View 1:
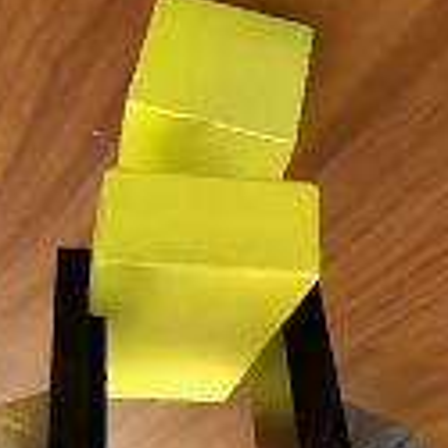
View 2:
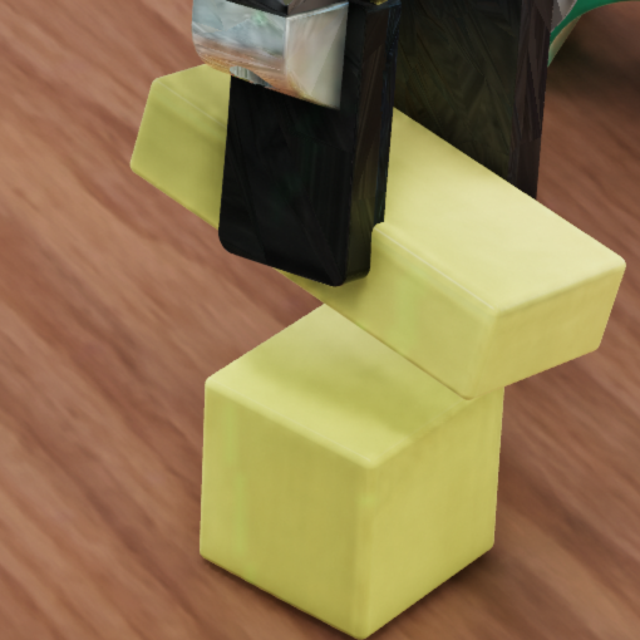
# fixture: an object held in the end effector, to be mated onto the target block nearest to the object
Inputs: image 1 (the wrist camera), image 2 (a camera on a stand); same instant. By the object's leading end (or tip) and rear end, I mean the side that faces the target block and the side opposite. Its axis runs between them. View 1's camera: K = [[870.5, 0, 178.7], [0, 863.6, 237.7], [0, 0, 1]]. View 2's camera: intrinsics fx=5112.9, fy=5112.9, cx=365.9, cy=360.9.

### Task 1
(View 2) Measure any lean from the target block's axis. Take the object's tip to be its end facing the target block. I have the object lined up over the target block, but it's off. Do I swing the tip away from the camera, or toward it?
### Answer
Away from the camera.
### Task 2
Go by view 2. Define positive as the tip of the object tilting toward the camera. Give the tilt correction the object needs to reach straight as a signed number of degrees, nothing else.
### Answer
-5
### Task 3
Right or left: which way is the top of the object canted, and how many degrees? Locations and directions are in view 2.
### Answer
Right, 14 degrees
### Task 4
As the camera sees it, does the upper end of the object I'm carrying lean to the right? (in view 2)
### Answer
Yes
